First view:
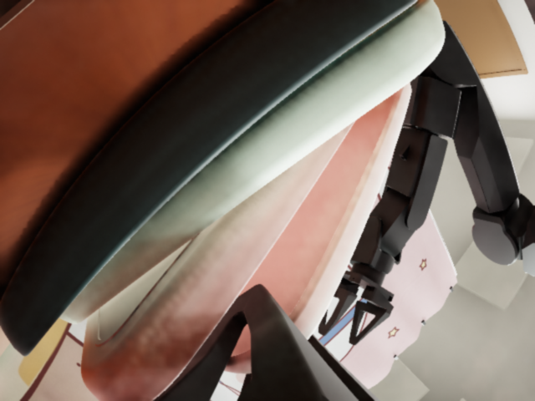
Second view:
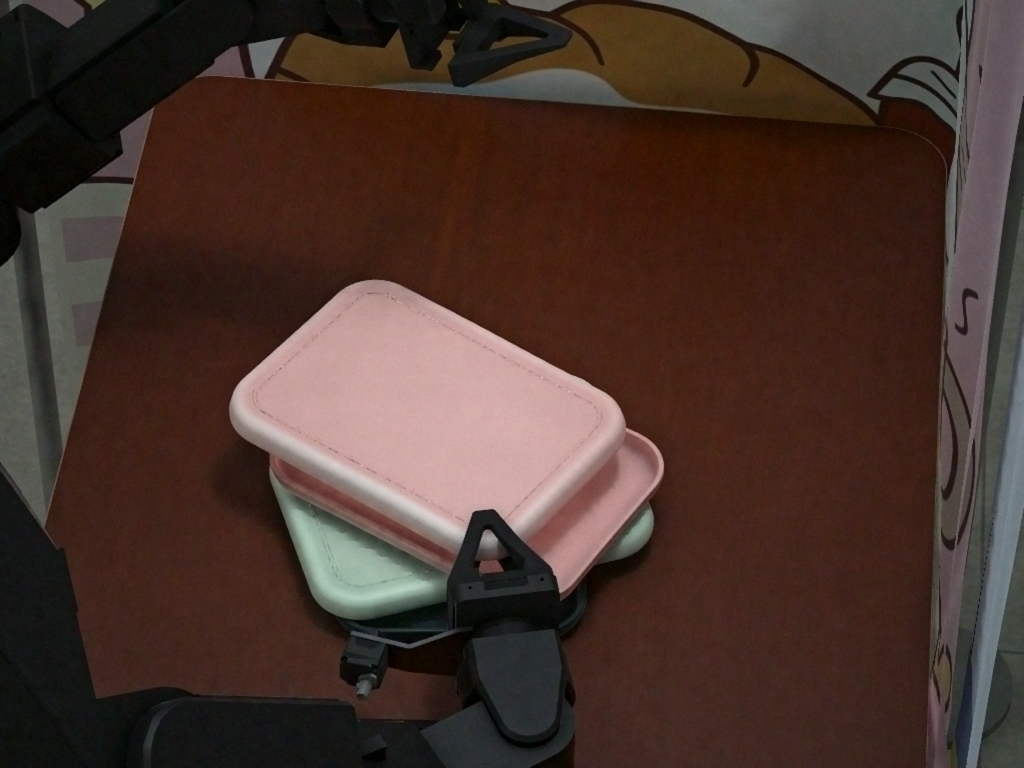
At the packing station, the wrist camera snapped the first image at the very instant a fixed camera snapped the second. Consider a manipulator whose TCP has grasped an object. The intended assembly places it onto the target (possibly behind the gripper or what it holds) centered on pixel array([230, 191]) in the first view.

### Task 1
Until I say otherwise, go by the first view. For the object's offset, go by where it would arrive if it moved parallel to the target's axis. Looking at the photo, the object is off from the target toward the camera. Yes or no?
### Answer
No

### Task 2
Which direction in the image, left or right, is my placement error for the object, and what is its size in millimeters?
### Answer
Right, 26.7 mm

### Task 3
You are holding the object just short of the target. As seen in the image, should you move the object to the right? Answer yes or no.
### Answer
No

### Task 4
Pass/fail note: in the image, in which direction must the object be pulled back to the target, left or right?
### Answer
Left
